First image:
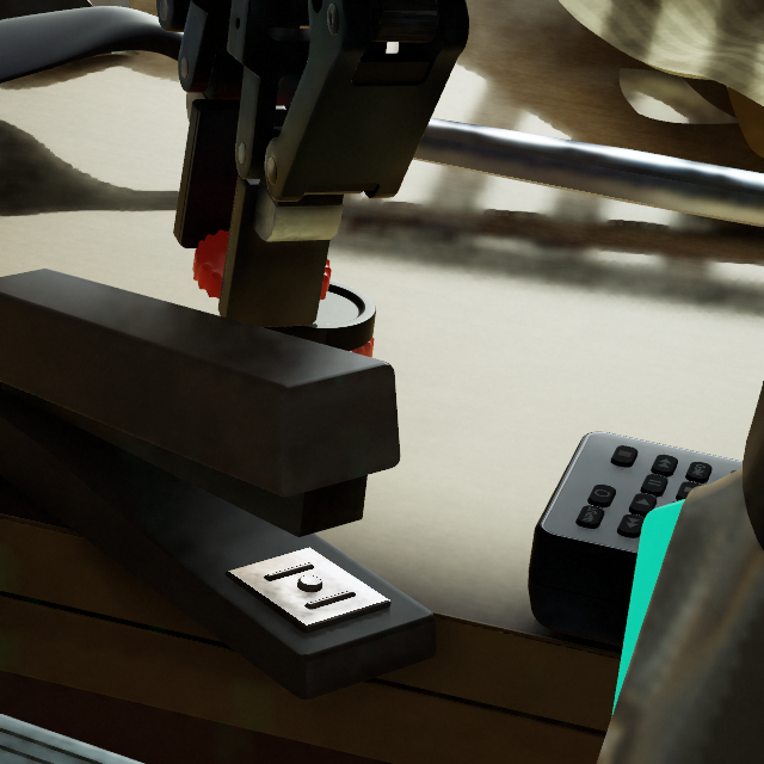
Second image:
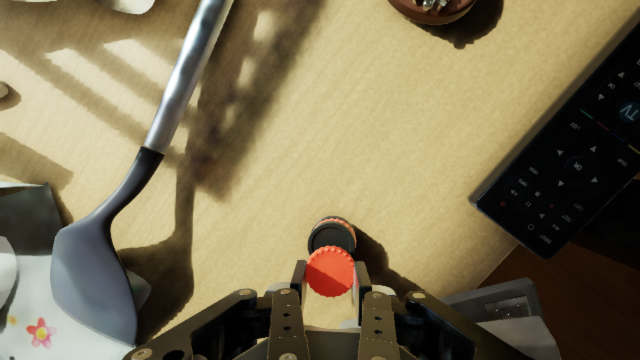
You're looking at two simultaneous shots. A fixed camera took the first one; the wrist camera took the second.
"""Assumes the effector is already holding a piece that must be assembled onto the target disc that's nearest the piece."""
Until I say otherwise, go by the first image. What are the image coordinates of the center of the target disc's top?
[309, 301]

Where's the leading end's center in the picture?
[260, 282]

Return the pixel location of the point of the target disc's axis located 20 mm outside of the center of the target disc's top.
[317, 222]

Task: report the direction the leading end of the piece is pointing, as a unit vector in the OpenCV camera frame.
[-0.15, 0.85, 0.50]

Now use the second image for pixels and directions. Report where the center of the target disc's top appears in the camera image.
[331, 246]

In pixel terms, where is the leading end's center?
[330, 269]

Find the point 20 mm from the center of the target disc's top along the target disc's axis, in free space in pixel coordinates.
[327, 257]

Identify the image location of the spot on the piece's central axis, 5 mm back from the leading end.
[330, 272]

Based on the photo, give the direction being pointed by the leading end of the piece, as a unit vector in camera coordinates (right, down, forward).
[0.03, -0.09, 1.00]

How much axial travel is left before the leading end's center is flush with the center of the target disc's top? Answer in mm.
6 mm

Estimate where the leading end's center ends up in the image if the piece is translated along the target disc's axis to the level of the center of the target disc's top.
[331, 265]

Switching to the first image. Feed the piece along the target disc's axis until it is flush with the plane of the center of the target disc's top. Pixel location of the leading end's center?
[257, 305]

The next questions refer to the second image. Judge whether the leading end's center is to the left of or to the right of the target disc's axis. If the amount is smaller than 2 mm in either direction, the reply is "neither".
Right

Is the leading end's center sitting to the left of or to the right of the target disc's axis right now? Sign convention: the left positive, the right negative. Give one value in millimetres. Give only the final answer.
-4

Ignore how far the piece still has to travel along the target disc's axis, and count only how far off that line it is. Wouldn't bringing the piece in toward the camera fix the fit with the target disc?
Yes

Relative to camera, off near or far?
Far

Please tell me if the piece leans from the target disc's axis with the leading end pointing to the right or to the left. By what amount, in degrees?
Left, 7 deg

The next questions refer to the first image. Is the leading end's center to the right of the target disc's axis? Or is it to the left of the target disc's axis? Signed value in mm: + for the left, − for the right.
12
